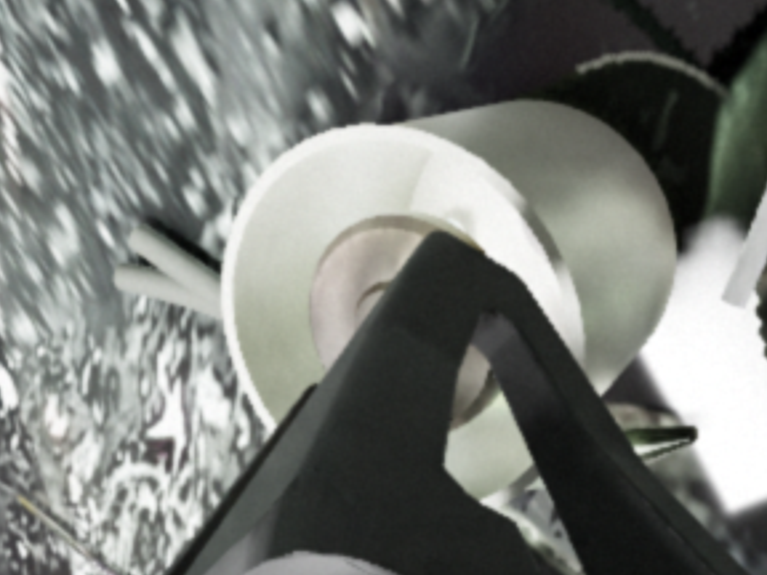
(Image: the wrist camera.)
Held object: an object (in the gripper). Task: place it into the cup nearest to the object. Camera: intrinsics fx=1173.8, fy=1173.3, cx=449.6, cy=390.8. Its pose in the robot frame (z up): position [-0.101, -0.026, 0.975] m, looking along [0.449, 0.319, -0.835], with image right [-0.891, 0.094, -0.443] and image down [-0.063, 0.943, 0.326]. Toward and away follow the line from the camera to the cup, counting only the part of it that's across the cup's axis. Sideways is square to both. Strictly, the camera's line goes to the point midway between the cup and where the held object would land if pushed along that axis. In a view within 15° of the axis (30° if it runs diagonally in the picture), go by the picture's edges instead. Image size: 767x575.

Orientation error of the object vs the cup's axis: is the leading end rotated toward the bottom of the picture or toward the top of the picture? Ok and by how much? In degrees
down, 2°

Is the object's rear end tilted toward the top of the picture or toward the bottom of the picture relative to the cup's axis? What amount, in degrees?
up, 2°

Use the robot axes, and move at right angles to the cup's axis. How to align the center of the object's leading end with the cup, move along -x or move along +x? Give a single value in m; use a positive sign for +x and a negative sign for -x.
0.0077

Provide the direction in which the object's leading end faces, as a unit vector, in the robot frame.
[-0.03, 0.02, -1.00]

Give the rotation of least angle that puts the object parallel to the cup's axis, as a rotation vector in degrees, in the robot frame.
[-1, -2, 0]

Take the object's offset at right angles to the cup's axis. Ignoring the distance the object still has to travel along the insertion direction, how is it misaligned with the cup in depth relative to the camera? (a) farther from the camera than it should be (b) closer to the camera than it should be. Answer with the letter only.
b

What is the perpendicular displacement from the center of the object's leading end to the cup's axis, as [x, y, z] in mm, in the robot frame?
[7.7, 3.7, 0.0]

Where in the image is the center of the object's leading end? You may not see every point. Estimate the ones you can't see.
[418, 320]

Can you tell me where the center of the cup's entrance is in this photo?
[390, 333]

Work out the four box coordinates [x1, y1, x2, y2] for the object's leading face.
[324, 209, 519, 426]

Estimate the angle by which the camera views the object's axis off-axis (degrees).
34°

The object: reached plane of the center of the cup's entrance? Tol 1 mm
no

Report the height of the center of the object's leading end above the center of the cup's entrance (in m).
0.0051 m

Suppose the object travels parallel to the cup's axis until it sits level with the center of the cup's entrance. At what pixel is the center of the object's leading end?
[434, 310]
